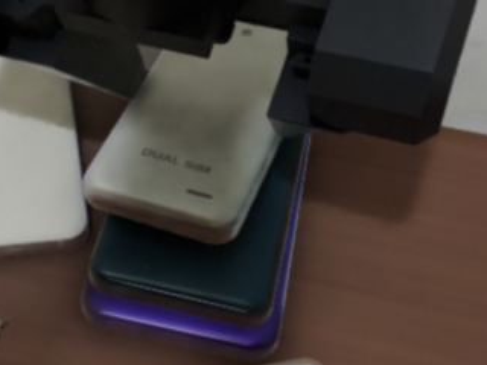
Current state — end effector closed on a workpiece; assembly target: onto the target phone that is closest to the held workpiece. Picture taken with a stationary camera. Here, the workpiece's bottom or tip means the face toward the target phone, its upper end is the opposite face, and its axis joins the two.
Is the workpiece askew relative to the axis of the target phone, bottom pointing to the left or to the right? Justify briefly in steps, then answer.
Bottom at (213, 113)
10 mm back along its center line: (213, 94)
If it were straight, that would be at (215, 95)
The difference has a component of 2.2 px to the left
At about 2.43 px/mm, that's 2.2 / 2.43 = 0.9 mm
Its upper end leans asin(0.9 / 10) = 5° that way, so its bottom points to the right
So: Right

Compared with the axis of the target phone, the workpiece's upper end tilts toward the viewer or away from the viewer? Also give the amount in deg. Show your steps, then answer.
If it were straight, the workpiece would be seen about 46° from end-on
It's seen about 49° from end-on
Its upper end leans 49 - 46 = 3° away from the viewer, so its bottom points toward the viewer
So: 3 degrees away

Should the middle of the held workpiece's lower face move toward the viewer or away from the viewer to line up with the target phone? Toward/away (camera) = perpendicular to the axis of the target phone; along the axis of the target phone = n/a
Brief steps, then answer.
Bottom at (213, 113), target phone at (213, 157)
Gap along the axis ≈ 7.1 mm
Pushed straight on, it lands at (212, 125)
Its miss has a component of 31.7 px away from the viewer
Scale that way ≈ 1.72 px/mm
Offset = 31.7 / 1.72 = 18.4 mm
So: Toward

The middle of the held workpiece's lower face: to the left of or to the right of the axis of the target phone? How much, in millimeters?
2.3 mm left

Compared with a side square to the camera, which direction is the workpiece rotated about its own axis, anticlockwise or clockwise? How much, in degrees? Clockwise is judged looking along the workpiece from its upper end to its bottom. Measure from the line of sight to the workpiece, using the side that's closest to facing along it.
20 degrees clockwise

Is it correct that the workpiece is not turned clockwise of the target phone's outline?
No

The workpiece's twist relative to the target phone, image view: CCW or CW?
CW
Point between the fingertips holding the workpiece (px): (207, 109)
